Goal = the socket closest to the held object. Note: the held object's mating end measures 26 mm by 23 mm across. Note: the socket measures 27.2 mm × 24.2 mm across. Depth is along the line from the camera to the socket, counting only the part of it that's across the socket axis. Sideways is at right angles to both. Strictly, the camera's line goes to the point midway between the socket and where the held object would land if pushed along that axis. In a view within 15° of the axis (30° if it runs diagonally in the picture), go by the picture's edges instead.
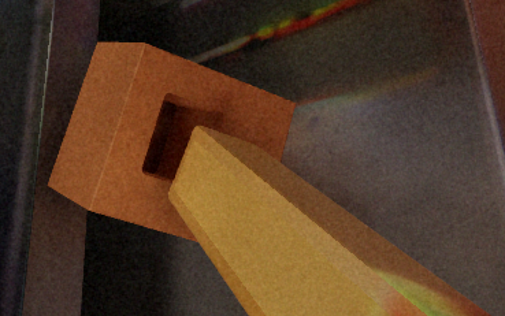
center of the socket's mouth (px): [184, 142]
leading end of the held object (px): [211, 170]
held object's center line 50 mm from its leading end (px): [275, 235]
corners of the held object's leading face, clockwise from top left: [193, 123], [255, 145], [228, 217], [165, 196]
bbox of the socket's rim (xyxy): [140, 91, 225, 192]
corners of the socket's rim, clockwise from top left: [166, 91], [225, 113], [202, 192], [140, 173]
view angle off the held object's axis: 26°
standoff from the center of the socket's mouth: 12.4 mm
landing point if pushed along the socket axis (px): [192, 164]
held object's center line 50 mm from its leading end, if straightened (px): [307, 201]

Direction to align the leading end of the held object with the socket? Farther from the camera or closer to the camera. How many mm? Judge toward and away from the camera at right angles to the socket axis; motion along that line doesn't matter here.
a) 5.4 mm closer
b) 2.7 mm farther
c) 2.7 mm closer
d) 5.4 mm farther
a

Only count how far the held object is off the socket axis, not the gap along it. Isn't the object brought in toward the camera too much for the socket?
No

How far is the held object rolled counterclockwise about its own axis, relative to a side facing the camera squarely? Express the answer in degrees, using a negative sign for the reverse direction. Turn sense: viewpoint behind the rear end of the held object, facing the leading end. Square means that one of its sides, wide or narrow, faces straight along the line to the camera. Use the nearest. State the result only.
24

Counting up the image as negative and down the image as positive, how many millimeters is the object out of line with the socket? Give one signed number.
+6.0 mm

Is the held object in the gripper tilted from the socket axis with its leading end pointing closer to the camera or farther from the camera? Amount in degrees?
farther, 8°
